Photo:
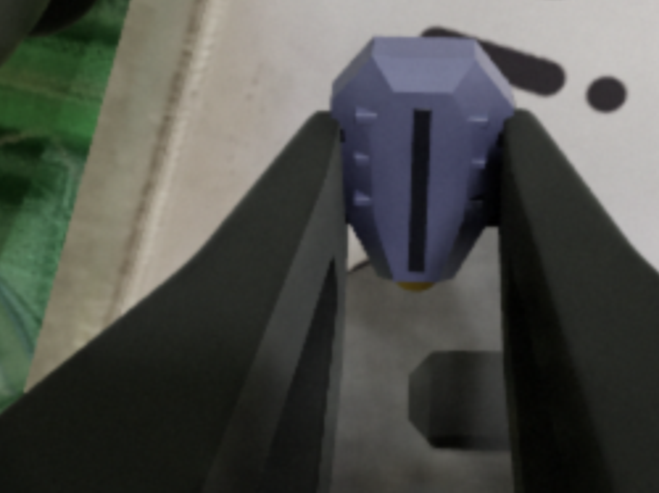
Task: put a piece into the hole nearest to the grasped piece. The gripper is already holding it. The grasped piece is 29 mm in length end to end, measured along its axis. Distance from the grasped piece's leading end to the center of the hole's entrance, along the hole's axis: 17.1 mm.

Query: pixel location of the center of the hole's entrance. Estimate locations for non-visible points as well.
(505, 398)
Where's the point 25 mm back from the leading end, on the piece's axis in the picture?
(423, 79)
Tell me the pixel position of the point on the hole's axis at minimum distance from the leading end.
(515, 278)
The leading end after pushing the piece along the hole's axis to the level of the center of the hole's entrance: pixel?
(410, 397)
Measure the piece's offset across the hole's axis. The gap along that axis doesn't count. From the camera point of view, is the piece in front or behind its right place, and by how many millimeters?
In front, 1 mm
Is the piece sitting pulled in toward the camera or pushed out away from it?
Pulled in toward the camera, 1 mm.
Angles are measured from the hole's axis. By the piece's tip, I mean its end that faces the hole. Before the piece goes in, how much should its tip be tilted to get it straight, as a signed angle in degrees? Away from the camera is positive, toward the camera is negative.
-3°
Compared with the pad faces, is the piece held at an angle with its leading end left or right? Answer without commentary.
Left
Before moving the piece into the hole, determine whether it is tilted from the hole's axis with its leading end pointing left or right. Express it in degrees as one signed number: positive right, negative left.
0
